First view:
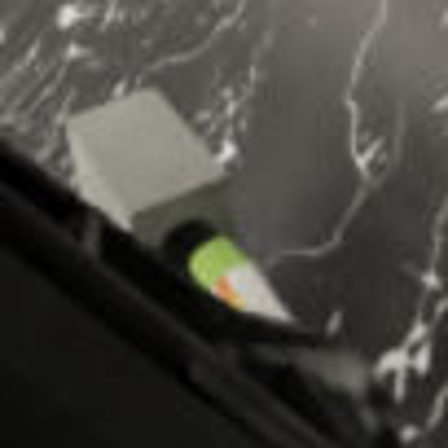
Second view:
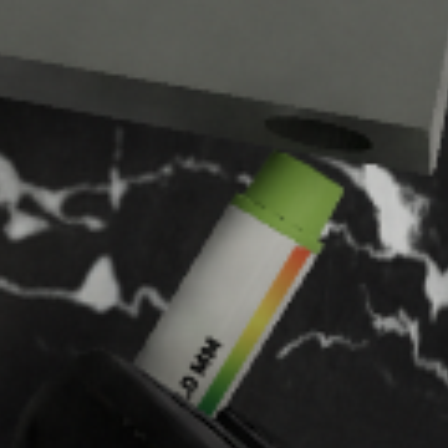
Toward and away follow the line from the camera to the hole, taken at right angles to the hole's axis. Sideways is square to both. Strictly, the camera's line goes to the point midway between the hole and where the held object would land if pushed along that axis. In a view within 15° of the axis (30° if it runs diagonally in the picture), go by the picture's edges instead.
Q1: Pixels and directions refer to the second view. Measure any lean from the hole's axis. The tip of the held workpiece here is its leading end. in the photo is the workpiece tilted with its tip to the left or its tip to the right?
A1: right

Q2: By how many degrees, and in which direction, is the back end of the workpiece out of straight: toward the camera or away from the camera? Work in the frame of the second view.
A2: 8.4°, away from the camera

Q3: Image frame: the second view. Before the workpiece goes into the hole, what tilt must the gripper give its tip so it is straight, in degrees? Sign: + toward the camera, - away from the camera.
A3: -8.4°

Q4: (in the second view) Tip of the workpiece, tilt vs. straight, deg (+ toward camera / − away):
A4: 8.4°

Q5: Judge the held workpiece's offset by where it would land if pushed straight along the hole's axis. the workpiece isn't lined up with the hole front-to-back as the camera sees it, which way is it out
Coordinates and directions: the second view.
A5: back, away from the camera
